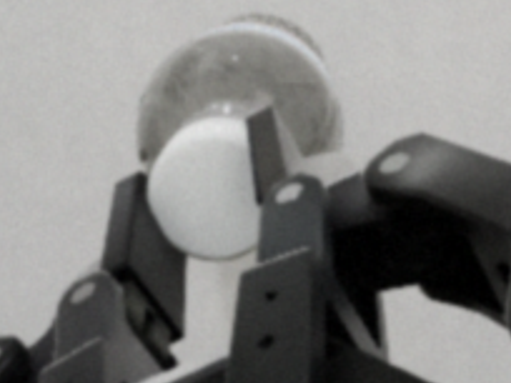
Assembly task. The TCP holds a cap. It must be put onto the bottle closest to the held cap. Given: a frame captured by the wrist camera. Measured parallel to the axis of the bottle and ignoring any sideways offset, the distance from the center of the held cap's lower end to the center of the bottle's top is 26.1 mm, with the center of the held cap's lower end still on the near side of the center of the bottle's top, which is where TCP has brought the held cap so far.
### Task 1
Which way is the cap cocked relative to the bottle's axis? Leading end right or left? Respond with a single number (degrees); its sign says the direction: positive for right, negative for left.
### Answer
0.1
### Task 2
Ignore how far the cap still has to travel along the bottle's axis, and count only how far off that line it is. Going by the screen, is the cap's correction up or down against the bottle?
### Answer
The correction is down on the screen.
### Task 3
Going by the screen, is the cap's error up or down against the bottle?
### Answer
The error is up on the screen.
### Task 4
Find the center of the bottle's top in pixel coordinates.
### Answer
(227, 165)
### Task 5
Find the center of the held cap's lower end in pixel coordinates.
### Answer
(220, 182)
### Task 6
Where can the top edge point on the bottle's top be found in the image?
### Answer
(226, 104)
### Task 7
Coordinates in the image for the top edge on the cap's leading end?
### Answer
(219, 117)
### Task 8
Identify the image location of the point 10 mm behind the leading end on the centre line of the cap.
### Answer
(216, 193)
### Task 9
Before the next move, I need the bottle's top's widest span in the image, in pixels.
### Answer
121
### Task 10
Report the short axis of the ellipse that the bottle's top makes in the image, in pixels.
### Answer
116
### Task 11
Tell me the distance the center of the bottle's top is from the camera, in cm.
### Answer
21.6 cm
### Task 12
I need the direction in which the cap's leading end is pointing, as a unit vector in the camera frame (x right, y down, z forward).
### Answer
[0.05, -0.24, 0.97]
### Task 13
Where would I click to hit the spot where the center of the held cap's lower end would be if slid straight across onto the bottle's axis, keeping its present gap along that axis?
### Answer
(217, 189)
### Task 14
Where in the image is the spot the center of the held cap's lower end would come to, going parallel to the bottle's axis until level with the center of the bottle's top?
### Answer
(229, 158)
